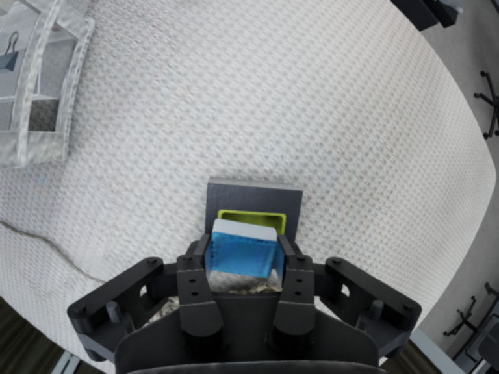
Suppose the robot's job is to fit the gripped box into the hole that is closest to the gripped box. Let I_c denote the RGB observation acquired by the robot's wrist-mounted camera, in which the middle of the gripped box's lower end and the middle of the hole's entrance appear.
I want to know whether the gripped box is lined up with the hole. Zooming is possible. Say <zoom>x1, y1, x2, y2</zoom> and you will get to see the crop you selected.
<zoom>180, 140, 340, 300</zoom>
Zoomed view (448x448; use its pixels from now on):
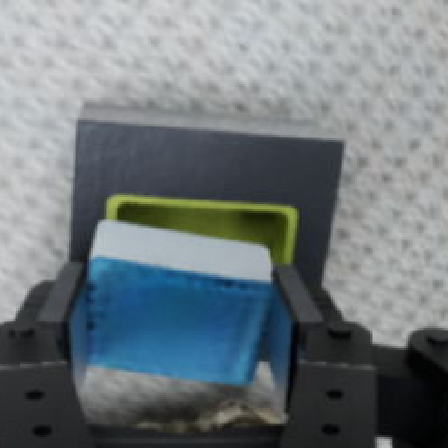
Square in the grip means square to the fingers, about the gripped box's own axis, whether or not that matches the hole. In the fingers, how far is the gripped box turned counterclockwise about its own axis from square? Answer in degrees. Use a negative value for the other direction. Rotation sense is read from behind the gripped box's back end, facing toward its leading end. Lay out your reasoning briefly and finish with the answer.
Across its leading end, its midline runs from (91,269) to (257,294)
Square in the fingers, that would run from (90,281) to (260,282)
So it's rolled about 10° clockwise
Answer: -10
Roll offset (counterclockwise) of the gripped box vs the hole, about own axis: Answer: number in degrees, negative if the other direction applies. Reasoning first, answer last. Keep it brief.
Across its leading end, its midline runs from (91,269) to (257,294)
Matched to the hole, that would run from (90,274) to (259,289)
So it's rolled about 5° clockwise
Answer: -5
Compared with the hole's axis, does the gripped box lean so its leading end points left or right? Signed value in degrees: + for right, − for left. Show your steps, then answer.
Leading end at (175,283)
10 mm back along its center line: (175,305)
If it were straight, that would be at (179,299)
The difference has a component of 5.7 px left
At about 4.02 px/mm, that's 5.7 / 4.02 = 1.4 mm
Its back end leans asin(1.4 / 10) = 8° that way, so its leading end points right
Answer: 8
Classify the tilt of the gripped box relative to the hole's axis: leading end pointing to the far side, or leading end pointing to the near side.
Near side
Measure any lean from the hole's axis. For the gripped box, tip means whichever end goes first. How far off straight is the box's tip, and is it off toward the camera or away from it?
8°, toward the camera
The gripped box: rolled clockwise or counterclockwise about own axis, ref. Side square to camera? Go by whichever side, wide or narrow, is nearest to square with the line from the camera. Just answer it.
Clockwise
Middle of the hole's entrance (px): (200,268)
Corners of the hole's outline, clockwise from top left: (117,201), (292,212), (274,326), (109,321)
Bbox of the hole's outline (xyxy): [109, 201, 292, 326]
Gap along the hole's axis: 7.4 mm
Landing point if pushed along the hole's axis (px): (172,272)
